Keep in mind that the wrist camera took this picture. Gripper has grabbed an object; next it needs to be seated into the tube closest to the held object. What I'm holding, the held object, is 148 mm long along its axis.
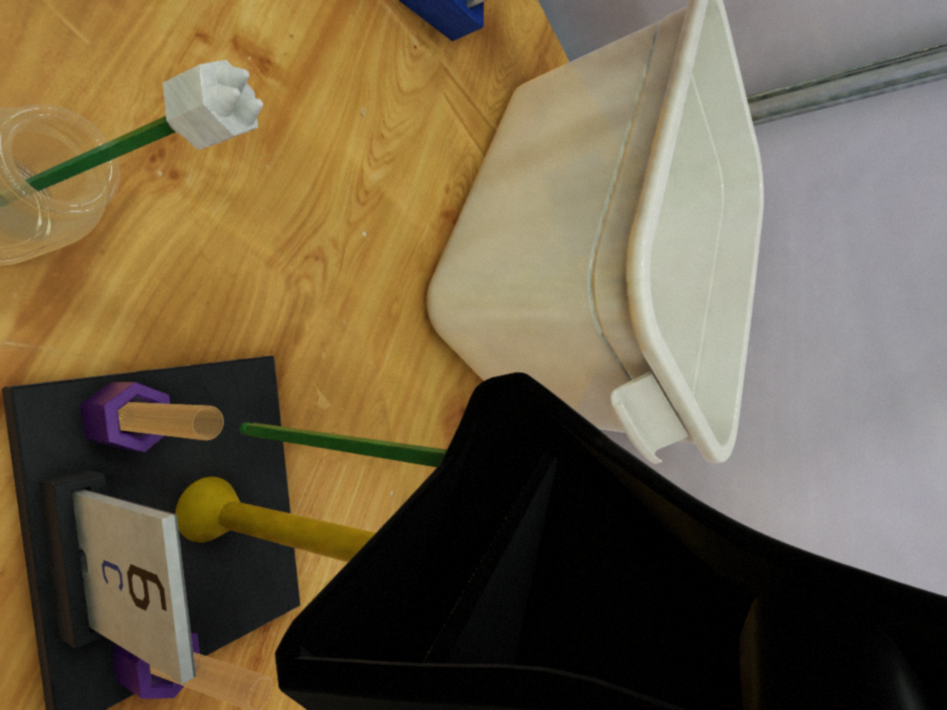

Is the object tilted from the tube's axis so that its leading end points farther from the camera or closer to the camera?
Farther

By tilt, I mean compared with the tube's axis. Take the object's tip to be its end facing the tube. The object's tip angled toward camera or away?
away

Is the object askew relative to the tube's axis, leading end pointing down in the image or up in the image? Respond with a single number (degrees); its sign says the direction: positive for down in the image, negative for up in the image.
-2

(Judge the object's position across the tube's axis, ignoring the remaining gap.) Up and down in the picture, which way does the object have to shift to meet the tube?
Up

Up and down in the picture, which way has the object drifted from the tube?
Down

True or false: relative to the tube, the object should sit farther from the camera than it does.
False

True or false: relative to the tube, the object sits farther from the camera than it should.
True
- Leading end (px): (243, 427)
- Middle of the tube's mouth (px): (207, 422)
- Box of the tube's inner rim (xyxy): [193, 408, 221, 437]
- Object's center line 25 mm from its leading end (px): (280, 433)
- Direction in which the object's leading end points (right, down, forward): [-0.76, 0.00, 0.65]
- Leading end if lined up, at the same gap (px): (218, 423)
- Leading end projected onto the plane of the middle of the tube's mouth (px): (232, 427)
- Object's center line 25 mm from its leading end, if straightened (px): (284, 431)
